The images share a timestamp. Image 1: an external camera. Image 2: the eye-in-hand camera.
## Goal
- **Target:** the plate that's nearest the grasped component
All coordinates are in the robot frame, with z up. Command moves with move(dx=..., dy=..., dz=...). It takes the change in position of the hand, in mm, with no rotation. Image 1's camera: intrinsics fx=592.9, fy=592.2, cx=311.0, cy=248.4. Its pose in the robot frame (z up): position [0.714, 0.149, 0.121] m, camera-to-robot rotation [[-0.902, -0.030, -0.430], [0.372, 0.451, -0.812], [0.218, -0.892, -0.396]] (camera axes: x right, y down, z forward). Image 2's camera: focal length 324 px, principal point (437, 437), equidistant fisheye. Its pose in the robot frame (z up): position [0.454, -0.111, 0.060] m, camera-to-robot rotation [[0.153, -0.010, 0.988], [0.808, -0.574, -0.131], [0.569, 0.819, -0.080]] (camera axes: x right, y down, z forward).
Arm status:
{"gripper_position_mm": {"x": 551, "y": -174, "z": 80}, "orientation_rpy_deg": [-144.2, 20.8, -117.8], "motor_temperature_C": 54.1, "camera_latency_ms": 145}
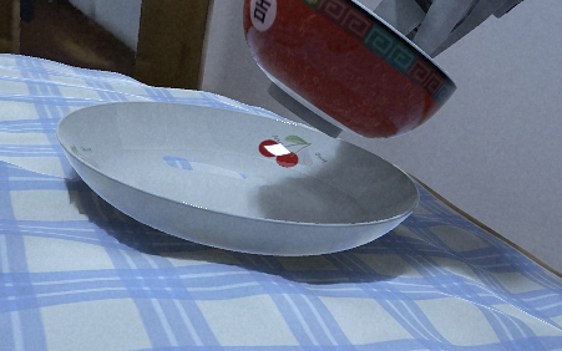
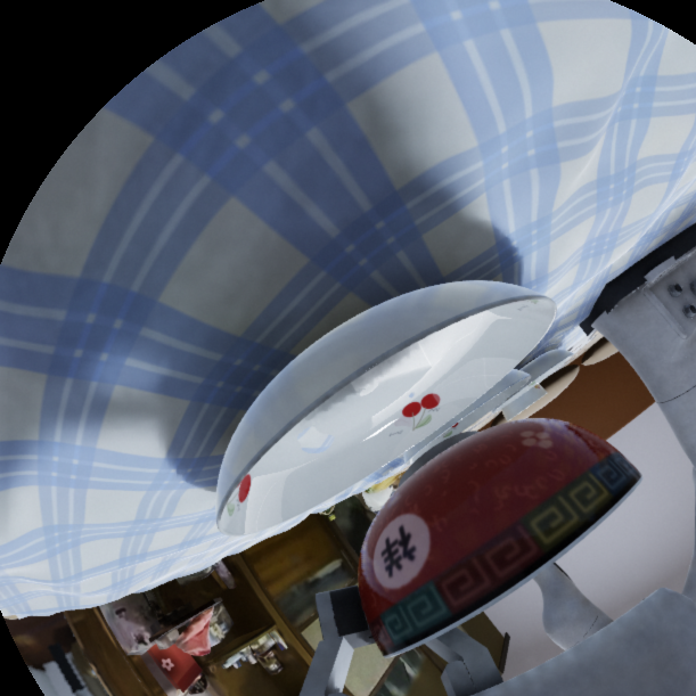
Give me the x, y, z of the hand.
{"x": 551, "y": -174, "z": 80}
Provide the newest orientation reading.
[-144.2, 20.8, -117.8]
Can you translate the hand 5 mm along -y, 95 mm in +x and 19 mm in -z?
move(dx=95, dy=-5, dz=-19)
